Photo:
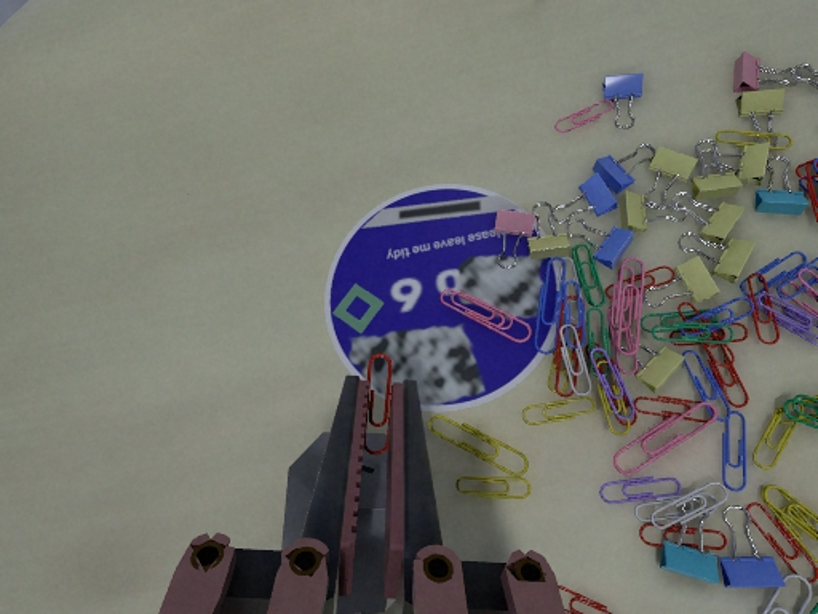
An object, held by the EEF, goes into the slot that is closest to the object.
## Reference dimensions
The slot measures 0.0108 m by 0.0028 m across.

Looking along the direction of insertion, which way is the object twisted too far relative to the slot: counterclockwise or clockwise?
counterclockwise
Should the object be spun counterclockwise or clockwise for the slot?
Clockwise
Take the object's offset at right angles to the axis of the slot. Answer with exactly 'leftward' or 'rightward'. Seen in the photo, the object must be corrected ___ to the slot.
leftward
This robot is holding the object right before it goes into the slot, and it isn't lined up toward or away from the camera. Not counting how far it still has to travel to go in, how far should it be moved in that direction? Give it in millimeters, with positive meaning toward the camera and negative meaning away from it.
-11.5 mm
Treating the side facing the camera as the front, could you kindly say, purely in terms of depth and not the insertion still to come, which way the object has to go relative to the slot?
Toward the back
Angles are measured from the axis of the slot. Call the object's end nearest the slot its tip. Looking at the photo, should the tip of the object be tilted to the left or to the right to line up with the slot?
To the left.
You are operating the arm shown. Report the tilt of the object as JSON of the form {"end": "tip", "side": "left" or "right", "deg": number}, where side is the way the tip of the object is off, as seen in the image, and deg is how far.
{"end": "tip", "side": "right", "deg": 3}
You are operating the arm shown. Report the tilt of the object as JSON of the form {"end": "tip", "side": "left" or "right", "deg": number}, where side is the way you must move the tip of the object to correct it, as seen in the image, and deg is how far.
{"end": "tip", "side": "left", "deg": 3}
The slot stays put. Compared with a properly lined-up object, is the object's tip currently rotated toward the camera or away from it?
The tip is rotated 10° toward the camera.
